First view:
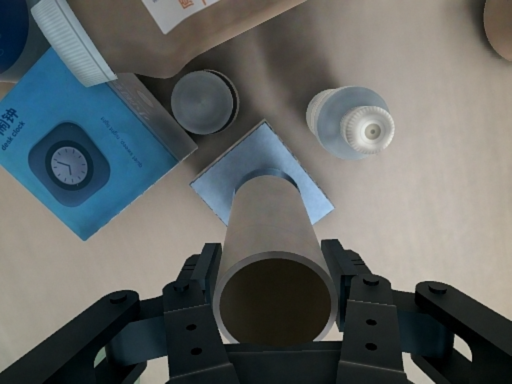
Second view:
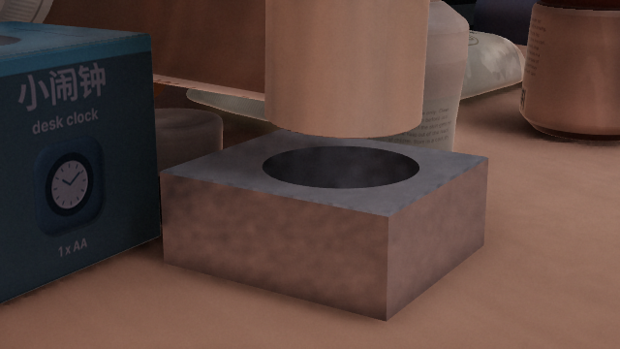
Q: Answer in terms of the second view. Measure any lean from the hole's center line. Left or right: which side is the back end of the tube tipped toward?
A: Right
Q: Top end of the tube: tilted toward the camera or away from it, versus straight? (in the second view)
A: Toward
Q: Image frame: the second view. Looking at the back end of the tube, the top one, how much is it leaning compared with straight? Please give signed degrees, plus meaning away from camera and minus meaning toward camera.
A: -3°
